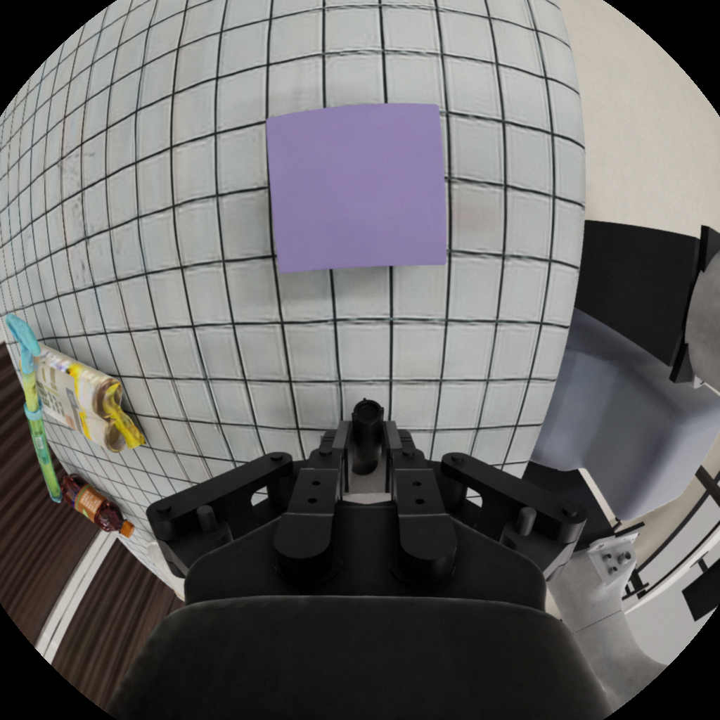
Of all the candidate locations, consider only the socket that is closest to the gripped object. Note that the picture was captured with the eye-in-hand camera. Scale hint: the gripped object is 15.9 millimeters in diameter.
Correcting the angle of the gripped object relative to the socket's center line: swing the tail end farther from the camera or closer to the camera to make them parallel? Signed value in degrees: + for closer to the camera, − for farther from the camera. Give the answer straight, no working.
0
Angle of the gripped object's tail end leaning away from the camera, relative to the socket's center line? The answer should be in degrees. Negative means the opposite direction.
0
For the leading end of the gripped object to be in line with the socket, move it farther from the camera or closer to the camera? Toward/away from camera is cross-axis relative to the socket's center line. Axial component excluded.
Closer
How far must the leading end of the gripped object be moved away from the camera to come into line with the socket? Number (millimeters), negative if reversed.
-1.3
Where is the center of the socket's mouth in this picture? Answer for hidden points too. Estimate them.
[362, 461]
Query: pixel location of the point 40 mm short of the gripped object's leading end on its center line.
[367, 413]
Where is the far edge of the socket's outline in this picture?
[360, 448]
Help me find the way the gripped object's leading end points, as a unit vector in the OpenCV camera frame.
[0.02, 0.68, 0.73]
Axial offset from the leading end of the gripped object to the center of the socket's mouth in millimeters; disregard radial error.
12.6 mm
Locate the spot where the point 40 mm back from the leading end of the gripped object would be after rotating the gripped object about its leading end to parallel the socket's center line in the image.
[362, 414]
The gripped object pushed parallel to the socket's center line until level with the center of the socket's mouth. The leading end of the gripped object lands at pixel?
[369, 458]
